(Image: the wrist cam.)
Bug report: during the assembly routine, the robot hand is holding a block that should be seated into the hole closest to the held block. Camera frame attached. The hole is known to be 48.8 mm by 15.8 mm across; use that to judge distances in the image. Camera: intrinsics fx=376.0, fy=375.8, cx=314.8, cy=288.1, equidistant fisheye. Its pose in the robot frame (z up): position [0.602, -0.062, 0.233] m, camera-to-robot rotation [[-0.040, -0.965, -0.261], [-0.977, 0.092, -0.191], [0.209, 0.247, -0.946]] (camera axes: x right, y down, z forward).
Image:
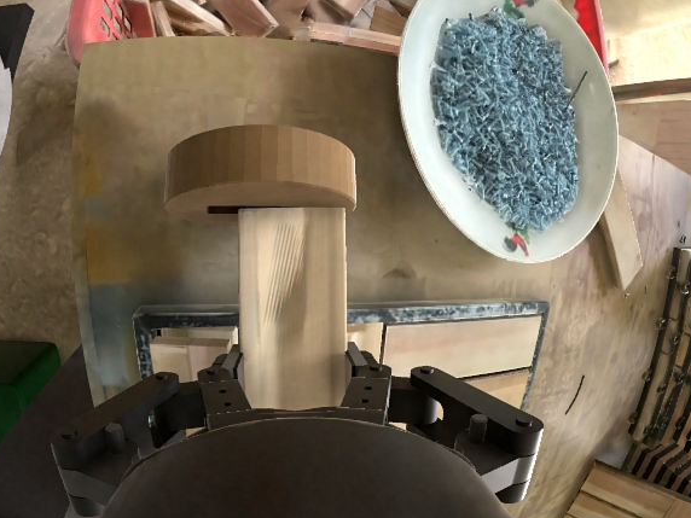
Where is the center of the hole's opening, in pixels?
(260, 210)
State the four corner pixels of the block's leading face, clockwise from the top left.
(237, 208), (345, 206), (341, 212), (242, 214)
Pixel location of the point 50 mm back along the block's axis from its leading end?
(293, 321)
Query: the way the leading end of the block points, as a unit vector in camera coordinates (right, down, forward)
[-0.02, -1.00, -0.01]
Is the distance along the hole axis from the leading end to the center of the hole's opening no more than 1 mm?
Yes
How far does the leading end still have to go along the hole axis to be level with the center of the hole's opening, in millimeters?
0.2 mm
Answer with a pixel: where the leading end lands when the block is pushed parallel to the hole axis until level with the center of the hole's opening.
(291, 209)
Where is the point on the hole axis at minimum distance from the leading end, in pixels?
(260, 210)
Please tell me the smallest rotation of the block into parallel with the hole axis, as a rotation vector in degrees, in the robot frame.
[0, 2, 0]
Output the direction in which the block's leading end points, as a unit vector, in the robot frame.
[0.97, -0.08, -0.24]
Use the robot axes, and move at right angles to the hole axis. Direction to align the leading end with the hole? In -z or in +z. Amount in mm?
Can't tell exactly from this view: probably between 4.0 mm -z and 6.0 mm +z. I'd look again from closer, or from another side.
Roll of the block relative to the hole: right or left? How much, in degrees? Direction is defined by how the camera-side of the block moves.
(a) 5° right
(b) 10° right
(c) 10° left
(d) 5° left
c
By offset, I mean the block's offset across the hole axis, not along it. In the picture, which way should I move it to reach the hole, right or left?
left
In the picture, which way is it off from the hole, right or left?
right
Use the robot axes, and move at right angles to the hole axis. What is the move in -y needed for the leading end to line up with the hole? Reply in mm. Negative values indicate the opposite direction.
-14.1
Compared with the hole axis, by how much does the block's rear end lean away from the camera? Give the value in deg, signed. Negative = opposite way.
2
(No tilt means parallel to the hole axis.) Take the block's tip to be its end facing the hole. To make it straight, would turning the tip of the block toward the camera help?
No
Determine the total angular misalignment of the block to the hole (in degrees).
2°
